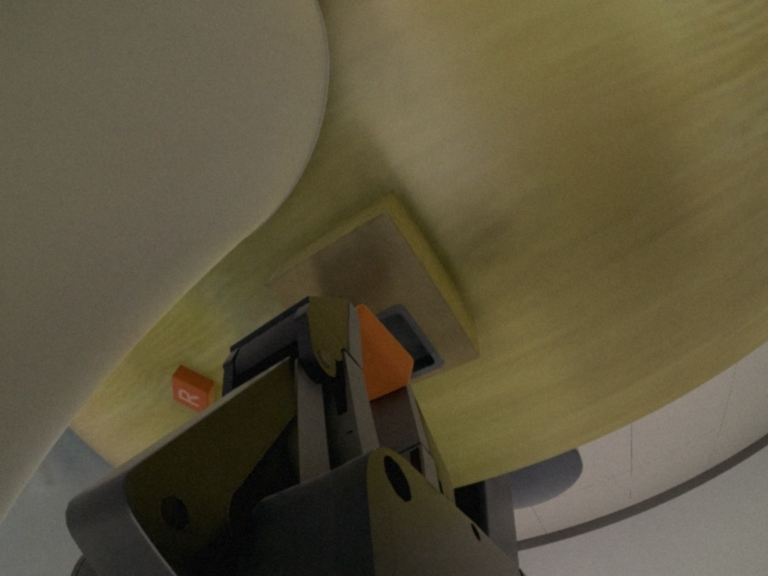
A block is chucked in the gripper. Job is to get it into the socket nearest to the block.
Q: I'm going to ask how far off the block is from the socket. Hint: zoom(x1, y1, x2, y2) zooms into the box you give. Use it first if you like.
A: zoom(210, 170, 470, 430)
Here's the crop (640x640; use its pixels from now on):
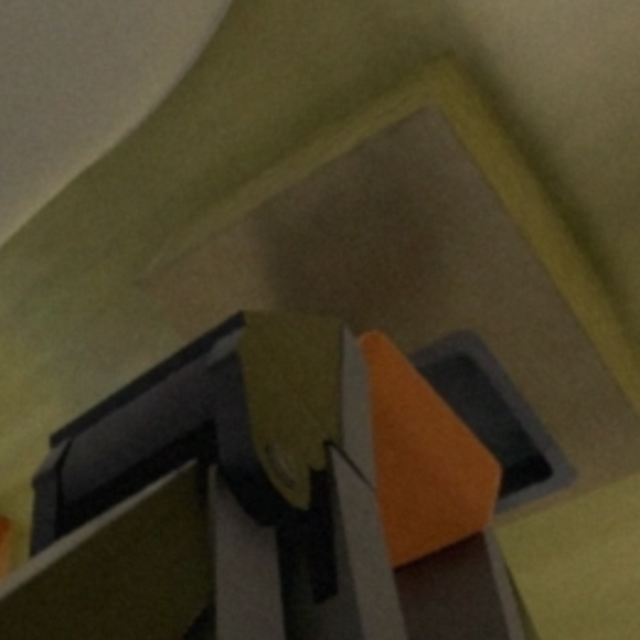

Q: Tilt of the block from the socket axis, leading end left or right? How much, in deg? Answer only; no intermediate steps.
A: 5.7 degrees right

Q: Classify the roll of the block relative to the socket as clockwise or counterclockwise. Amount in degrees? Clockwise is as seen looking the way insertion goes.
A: 6.8 degrees counterclockwise

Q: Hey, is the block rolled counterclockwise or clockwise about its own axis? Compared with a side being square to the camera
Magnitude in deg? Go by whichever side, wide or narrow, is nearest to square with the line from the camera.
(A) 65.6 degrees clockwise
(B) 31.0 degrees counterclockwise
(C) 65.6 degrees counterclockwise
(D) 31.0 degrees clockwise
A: D

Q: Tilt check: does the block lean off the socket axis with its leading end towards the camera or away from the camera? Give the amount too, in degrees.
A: 0.5 degrees away

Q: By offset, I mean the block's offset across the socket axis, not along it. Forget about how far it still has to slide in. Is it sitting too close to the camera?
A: Yes

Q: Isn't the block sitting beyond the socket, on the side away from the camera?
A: No
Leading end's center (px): [370, 438]
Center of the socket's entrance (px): [435, 449]
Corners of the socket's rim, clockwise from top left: [311, 419], [465, 347], [558, 475], [411, 533]
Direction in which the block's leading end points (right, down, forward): [0.20, -0.47, 0.86]
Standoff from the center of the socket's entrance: 20.2 mm
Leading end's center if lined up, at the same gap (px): [424, 525]
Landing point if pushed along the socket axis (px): [388, 365]
